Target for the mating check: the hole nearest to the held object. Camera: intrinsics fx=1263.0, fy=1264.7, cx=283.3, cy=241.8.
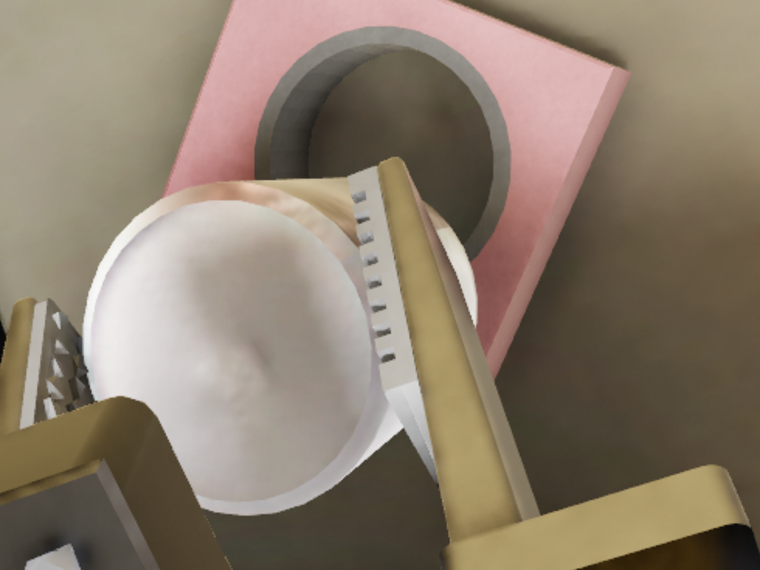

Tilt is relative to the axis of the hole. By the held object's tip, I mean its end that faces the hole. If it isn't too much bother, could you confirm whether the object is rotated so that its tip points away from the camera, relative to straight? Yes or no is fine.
Yes

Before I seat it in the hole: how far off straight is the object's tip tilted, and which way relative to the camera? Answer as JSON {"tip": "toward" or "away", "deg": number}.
{"tip": "away", "deg": 4.6}

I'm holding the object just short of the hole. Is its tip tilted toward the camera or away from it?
Away from the camera.

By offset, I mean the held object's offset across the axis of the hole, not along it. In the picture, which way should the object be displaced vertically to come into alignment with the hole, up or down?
Up

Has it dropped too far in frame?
Yes

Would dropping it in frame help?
No
